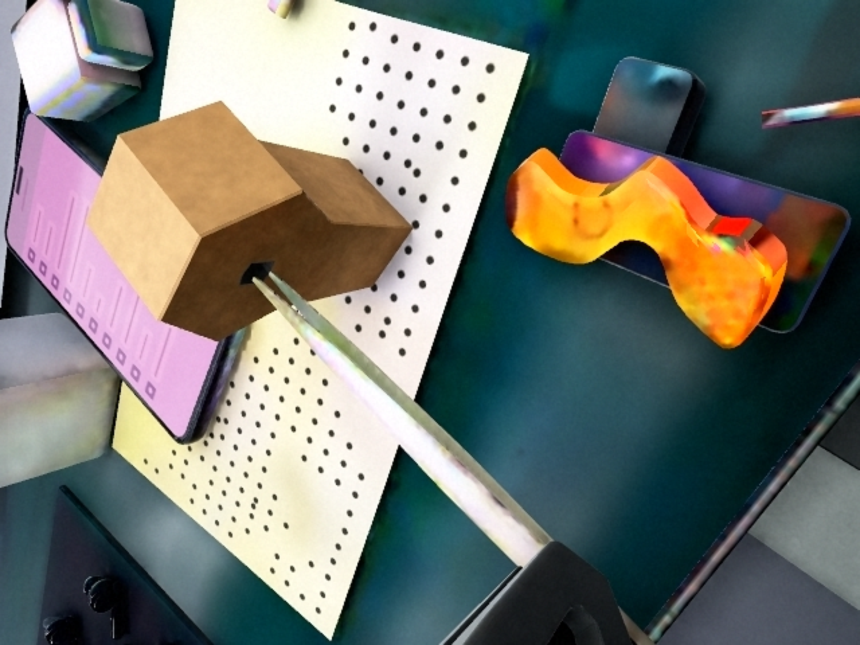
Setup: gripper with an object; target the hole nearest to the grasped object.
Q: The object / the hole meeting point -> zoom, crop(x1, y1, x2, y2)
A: crop(210, 230, 350, 370)
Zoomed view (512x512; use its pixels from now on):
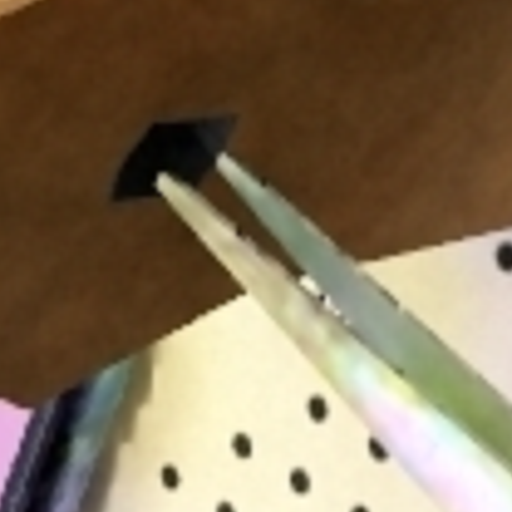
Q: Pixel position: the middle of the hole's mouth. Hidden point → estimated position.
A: (172, 158)
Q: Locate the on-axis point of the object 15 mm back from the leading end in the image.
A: (349, 327)
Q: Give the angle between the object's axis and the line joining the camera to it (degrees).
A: 67°
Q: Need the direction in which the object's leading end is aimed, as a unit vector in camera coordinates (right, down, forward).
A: [-0.71, -0.69, 0.17]
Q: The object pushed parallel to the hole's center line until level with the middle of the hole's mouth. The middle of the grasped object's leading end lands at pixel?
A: (178, 150)
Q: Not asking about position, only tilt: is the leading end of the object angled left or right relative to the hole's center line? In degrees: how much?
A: Left, 5°
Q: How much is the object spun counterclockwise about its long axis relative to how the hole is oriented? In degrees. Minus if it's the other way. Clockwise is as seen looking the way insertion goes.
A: 5
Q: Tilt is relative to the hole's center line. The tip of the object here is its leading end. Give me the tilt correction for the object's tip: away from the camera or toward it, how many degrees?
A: Away from the camera, 6°
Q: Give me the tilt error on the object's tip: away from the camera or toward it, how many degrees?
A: Toward the camera, 6°
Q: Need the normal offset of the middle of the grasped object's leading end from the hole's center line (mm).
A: 0.7 mm
